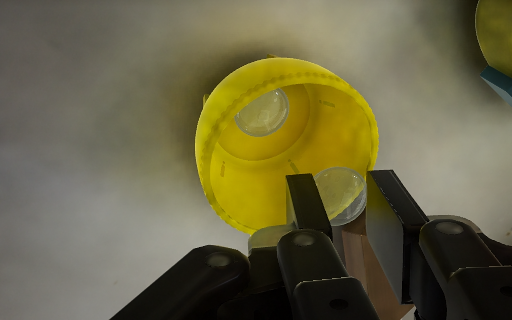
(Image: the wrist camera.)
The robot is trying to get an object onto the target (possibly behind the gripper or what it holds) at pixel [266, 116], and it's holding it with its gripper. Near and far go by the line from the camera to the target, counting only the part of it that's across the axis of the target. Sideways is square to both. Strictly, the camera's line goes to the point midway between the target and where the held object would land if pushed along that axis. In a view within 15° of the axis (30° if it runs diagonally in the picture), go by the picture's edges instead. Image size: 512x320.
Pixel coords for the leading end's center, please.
(334, 191)

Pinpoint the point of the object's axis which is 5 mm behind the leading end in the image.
(337, 201)

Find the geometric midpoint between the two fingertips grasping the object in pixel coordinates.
(337, 204)

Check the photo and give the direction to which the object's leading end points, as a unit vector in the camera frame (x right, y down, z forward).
[-0.08, -0.56, 0.82]

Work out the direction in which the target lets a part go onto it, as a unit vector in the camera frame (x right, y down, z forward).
[-0.29, -0.50, 0.82]

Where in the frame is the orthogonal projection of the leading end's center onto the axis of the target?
(308, 177)

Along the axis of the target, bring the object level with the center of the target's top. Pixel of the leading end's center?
(289, 129)

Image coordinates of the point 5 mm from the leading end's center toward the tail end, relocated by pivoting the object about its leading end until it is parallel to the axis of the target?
(341, 200)

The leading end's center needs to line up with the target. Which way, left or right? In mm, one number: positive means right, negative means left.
-3.8

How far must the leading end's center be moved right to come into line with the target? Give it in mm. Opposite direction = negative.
-3.8

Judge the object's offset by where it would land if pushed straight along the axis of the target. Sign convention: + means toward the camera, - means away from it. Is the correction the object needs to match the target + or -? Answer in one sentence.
The correction is +.

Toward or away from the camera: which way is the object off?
Away from the camera

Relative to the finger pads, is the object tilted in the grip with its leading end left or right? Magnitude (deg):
0 degrees

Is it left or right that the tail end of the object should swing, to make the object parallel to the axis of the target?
Right

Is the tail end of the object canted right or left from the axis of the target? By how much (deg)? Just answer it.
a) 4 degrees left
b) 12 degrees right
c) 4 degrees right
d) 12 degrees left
d

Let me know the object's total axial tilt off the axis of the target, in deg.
13
